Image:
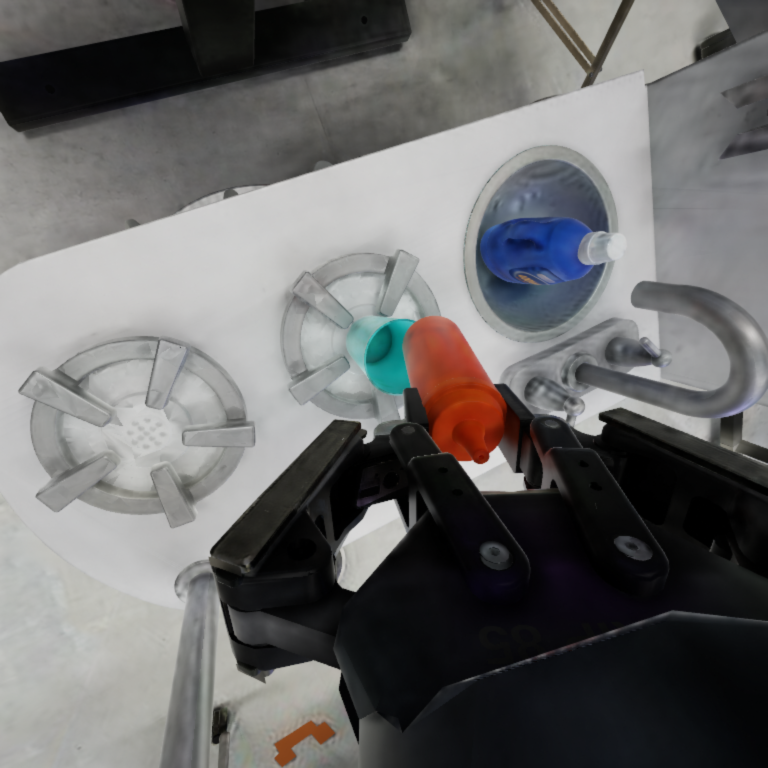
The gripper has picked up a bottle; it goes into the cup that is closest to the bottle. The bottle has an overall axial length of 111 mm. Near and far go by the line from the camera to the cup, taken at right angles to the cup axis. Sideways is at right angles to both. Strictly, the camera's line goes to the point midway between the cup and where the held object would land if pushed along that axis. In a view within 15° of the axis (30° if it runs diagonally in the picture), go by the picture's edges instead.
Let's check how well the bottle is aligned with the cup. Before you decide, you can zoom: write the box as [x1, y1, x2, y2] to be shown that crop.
[210, 120, 650, 560]
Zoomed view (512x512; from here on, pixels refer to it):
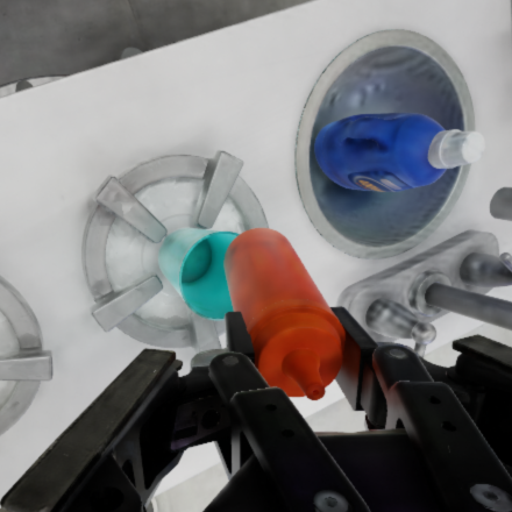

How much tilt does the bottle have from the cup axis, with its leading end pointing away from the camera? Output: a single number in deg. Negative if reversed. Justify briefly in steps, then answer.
Leading end at (258, 261)
50 mm back along its center line: (276, 301)
If it were straight, that would be at (312, 283)
The difference has a component of 20.5 px toward the camera
At about 2.08 px/mm, that's 20.5 / 2.08 = 9.9 mm
Its rear end leans asin(9.9 / 50) = 11° that way, so its leading end points away from the camera
Answer: 11

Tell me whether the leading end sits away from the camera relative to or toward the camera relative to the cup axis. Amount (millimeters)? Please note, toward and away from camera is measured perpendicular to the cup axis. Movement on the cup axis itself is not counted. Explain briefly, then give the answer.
Leading end at (258, 261), cup at (222, 277)
Gap along the axis ≈ 15.7 mm
Pushed straight in, it lands at (246, 256)
Its miss has a component of 11.6 px away from the camera
Scale that way ≈ 1.68 px/mm
Offset = 11.6 / 1.68 = 6.9 mm
Answer: away, 6.9 mm
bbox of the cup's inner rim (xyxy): [182, 234, 261, 318]
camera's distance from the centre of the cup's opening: 24.2 cm
